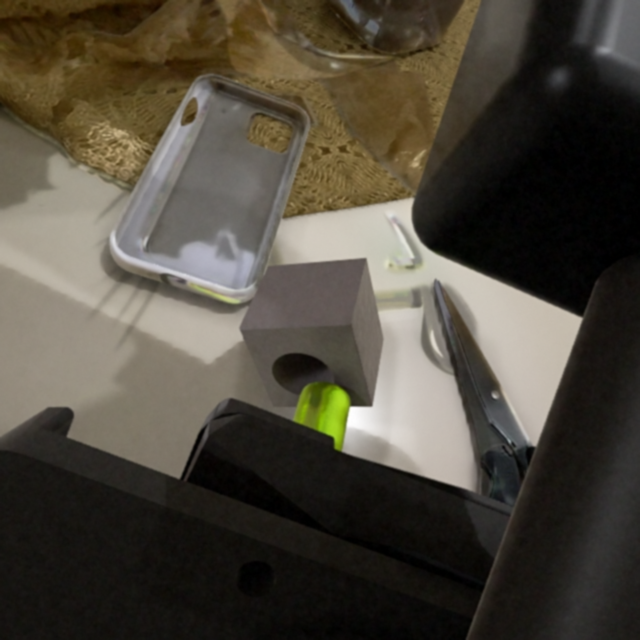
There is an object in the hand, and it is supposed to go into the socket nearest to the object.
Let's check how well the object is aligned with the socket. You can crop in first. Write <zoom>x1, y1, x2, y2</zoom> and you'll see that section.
<zoom>220, 310, 390, 480</zoom>
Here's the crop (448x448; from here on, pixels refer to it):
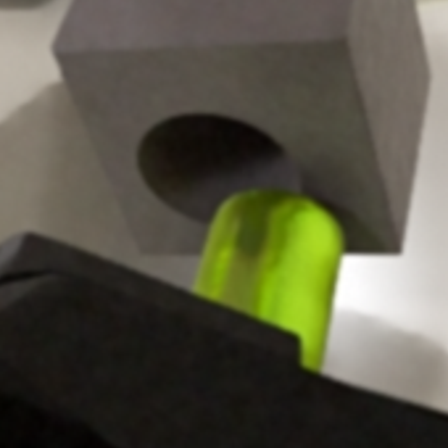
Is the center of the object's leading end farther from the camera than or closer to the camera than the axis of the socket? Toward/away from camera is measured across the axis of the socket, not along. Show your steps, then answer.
Leading end at (280, 228), socket at (217, 172)
Gap along the axis ≈ 3.2 mm
Pushed straight in, it lands at (285, 210)
Its miss has a component of 18.1 px farther from the camera
Scale that way ≈ 4.99 px/mm
Offset = 18.1 / 4.99 = 3.6 mm
Final answer: Farther
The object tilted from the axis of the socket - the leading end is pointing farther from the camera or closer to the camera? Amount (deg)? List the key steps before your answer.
Leading end at (280, 228)
10 mm back along its center line: (265, 289)
If it were straight, that would be at (265, 289)
The difference has a component of 0.6 px closer to the camera
At about 4.88 px/mm, that's 0.6 / 4.88 = 0.1 mm
Its back end leans asin(0.1 / 10) = 1° that way, so its leading end points farther from the camera
Final answer: Farther, 1 degree
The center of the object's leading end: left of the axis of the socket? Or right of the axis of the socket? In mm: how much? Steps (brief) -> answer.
Leading end at (280, 228), socket at (217, 172)
Gap along the axis ≈ 3.2 mm
Pushed straight in, it lands at (285, 210)
Its miss has a component of 75.2 px right
Scale that way ≈ 7.66 px/mm
Offset = 75.2 / 7.66 = 9.8 mm
Final answer: Right, 9.8 mm
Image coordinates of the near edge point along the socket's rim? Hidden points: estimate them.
(231, 117)
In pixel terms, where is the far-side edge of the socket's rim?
(204, 224)
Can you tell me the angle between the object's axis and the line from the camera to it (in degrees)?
50 degrees
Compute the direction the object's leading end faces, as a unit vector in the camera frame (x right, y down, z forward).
[0.19, -0.65, 0.74]
